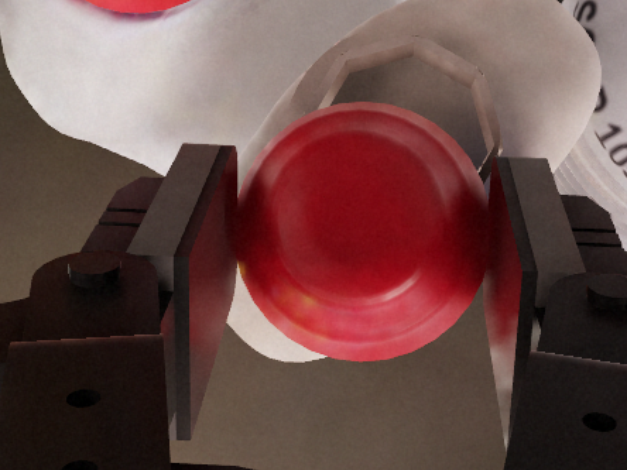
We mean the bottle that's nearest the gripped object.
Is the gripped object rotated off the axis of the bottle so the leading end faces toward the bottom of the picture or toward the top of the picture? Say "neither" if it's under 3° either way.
neither
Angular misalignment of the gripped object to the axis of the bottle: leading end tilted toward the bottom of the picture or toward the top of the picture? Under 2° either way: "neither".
neither
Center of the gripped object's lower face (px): [362, 230]
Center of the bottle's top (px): [401, 132]
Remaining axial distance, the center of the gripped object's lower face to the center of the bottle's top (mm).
Can't tell exactly from nearly end-on: about 0 to 7 mm. A look from the side would help.
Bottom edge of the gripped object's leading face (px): [362, 361]
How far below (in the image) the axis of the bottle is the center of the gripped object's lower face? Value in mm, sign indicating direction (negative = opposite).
14
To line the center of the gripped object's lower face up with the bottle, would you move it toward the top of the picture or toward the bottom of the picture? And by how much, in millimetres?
Up, 14 mm
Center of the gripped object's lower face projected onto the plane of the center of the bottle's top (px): [362, 230]
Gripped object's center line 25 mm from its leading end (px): [355, 220]
